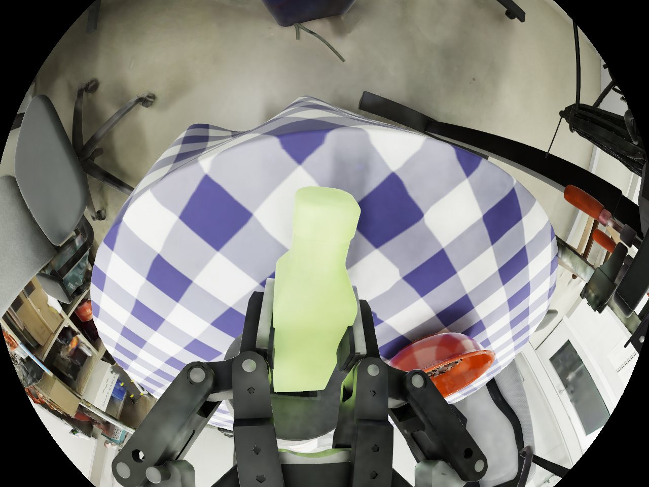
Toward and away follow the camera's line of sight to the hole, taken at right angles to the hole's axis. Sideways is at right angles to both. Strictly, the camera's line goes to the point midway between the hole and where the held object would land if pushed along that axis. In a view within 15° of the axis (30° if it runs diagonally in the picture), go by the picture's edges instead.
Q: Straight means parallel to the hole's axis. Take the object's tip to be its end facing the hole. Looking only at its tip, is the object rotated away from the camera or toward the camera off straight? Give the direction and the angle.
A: Away from the camera, 4°
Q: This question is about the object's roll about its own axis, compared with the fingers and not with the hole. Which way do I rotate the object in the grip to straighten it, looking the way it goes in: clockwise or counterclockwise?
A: clockwise
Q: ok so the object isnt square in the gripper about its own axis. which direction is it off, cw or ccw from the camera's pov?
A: ccw
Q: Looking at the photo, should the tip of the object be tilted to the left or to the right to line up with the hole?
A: To the left.
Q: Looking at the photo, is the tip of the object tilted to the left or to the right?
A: To the right.
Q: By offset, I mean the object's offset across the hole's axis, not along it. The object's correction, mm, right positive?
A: -2.1 mm
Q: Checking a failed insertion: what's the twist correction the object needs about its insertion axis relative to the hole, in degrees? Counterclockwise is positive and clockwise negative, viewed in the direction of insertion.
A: -5°
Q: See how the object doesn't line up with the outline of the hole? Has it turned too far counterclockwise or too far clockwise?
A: counterclockwise
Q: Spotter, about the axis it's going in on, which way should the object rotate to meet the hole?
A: Clockwise
